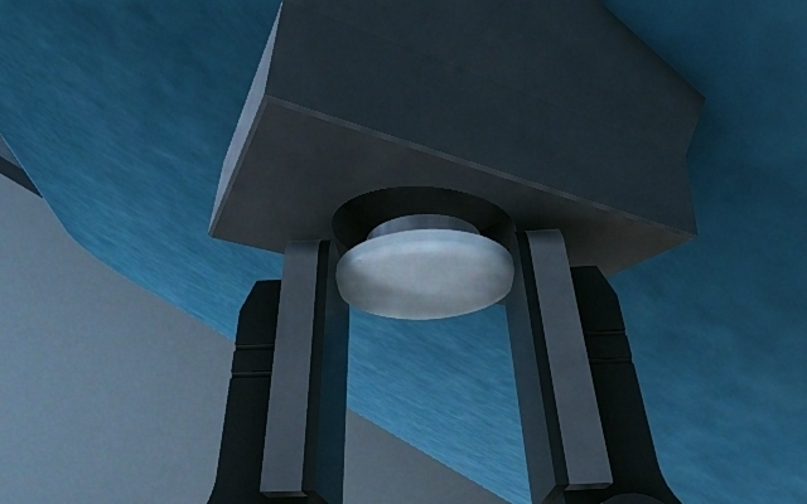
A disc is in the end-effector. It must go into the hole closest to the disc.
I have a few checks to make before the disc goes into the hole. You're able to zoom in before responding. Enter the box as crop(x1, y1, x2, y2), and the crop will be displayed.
crop(230, 20, 560, 350)
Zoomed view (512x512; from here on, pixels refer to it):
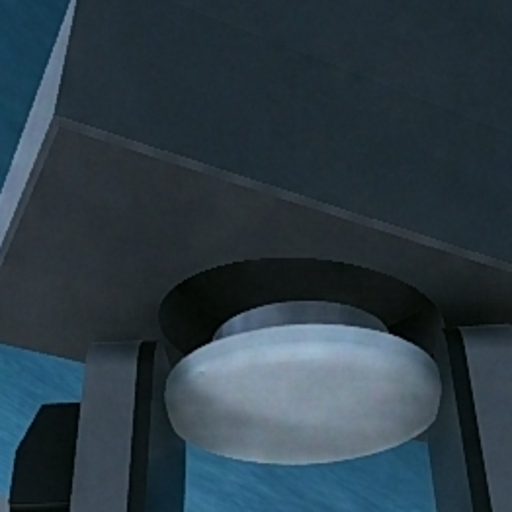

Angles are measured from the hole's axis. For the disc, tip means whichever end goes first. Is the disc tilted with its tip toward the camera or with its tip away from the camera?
It's tilted 2° with its tip away from the camera.

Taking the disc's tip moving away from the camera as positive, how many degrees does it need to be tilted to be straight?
-2°

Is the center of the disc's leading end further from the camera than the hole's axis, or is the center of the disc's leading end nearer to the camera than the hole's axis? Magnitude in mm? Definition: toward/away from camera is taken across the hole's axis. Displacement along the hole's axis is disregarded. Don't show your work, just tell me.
0 mm

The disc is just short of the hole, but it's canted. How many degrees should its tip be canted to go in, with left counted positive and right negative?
-5°

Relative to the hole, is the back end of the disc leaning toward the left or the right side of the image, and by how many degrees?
Toward the right side, 5 degrees

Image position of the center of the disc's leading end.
(300,345)

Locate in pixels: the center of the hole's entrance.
(300,331)

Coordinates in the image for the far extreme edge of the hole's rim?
(297,386)

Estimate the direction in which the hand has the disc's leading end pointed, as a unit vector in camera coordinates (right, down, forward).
[-0.03, -0.90, 0.44]

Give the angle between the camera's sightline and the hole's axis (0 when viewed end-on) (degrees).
64°

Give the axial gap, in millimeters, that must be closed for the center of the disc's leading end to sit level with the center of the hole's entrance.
2 mm

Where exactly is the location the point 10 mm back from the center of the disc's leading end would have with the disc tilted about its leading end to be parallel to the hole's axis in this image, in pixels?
(295,432)

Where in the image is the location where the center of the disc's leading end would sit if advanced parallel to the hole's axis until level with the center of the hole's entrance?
(301,331)
